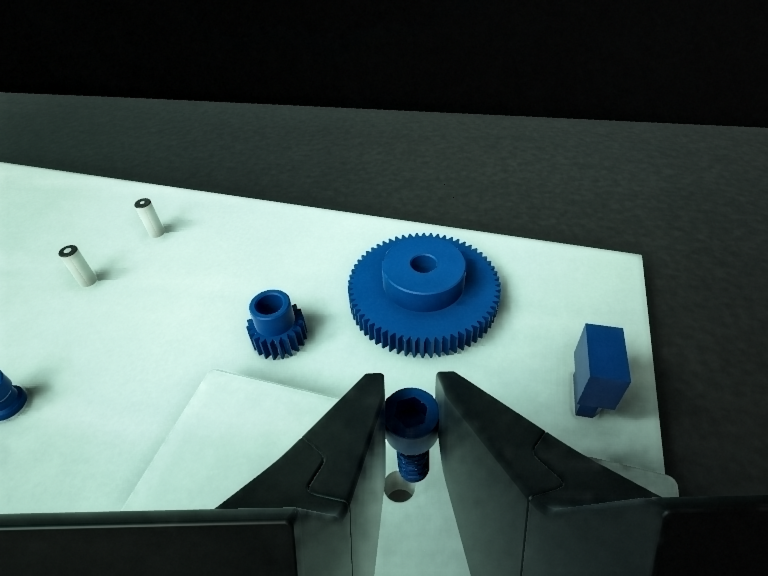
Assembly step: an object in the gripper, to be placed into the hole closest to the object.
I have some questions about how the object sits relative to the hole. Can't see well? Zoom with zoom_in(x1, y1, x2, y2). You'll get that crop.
zoom_in(350, 390, 520, 560)
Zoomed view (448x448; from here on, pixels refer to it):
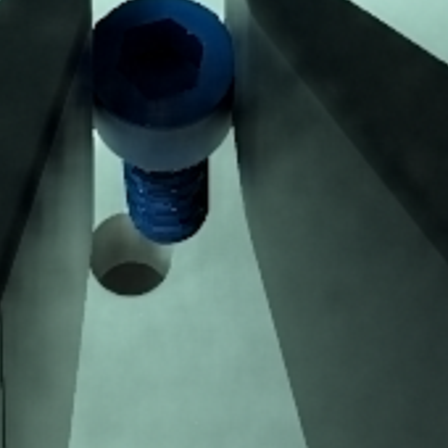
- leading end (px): (168,203)
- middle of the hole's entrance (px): (130,252)
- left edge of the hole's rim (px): (88,252)
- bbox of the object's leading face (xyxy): [126, 164, 209, 244]
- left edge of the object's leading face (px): (126,204)
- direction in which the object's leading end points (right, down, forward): [0.07, 0.69, 0.72]
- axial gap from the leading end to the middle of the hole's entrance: 19.0 mm
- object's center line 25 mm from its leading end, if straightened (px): (168,73)
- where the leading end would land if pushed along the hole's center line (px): (167,279)
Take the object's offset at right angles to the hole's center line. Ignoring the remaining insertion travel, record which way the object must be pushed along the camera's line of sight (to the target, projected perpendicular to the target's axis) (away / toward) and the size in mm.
Away, 2.9 mm
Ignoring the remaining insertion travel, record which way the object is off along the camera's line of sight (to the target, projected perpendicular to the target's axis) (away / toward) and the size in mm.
Toward, 2.9 mm
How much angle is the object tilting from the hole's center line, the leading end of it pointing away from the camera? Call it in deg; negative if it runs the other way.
0.2
